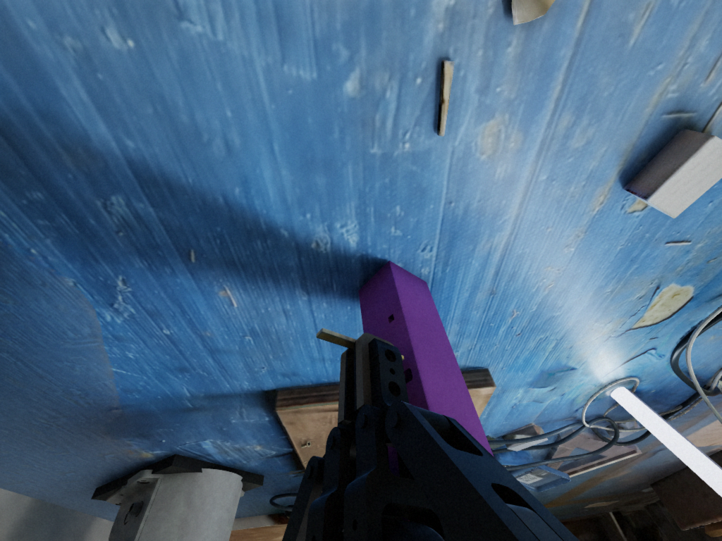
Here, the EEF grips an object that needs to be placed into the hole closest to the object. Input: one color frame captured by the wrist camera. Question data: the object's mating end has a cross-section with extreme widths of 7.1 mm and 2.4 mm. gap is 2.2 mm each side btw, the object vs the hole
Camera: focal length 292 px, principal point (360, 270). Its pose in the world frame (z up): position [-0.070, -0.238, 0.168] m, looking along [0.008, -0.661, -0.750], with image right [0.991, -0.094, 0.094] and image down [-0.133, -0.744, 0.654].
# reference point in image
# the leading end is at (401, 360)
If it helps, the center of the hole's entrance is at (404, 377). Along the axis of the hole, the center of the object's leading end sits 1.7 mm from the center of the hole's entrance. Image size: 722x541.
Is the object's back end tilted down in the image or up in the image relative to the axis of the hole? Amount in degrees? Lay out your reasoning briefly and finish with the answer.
Leading end at (401, 360)
50 mm back along its center line: (322, 333)
If it were straight, that would be at (325, 331)
The difference has a component of 3.3 px down in the image
At about 2.14 px/mm, that's 3.3 / 2.14 = 1.5 mm
Its back end leans asin(1.5 / 50) = 2° that way, so its leading end points up in the image
=> Down, 2°
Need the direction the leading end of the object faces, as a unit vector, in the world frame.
[0.77, -0.64, 0.02]
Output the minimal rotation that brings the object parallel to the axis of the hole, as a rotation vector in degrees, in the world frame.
[1, 1, -4]
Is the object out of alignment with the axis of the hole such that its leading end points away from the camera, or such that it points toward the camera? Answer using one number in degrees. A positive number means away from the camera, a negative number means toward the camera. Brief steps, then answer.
If it were straight, the object would be seen about 49° from end-on
It's seen about 52° from end-on
Its back end leans 52 - 49 = 3° away from the camera, so its leading end points toward the camera
=> -3
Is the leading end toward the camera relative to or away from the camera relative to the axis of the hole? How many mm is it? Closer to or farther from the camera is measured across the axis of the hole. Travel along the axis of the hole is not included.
Away, 4.3 mm
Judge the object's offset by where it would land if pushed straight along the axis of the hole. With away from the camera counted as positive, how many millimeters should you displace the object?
-4.3 mm
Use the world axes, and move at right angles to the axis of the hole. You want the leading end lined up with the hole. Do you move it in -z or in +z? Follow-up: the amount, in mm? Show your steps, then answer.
Move down in the image ≈ 8.3 mm, along [-0.45, -0.47, 0.76]
Move away from the camera ≈ -4.3 mm, along [-0.52, -0.55, -0.65]
z: 8.3 × 0.76 + -4.3 × -0.65 = 9.1 mm
=> +z, 9.1 mm
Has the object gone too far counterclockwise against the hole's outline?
No
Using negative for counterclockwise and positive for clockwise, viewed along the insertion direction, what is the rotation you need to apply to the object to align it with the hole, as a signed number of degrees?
-9°
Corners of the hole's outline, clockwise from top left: (396, 377), (410, 367), (413, 378), (398, 388)
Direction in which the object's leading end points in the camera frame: [0.83, 0.38, 0.41]
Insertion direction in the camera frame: [0.78, 0.42, 0.46]
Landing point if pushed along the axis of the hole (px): (403, 361)
